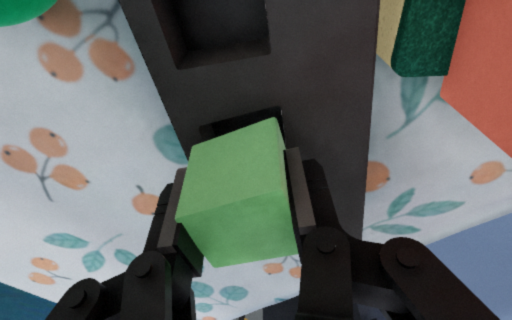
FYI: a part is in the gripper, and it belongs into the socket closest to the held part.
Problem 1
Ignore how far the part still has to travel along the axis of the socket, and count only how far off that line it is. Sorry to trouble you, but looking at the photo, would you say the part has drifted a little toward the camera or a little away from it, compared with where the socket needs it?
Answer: toward

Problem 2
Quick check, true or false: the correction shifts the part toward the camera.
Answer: False

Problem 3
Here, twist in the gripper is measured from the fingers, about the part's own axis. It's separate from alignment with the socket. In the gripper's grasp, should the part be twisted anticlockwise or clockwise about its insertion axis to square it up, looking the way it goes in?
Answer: Clockwise

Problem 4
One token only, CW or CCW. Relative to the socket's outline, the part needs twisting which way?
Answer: CW

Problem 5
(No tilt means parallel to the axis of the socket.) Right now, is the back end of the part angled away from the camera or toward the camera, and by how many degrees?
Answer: Away from the camera, 2 degrees

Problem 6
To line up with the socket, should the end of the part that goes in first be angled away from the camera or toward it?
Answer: away
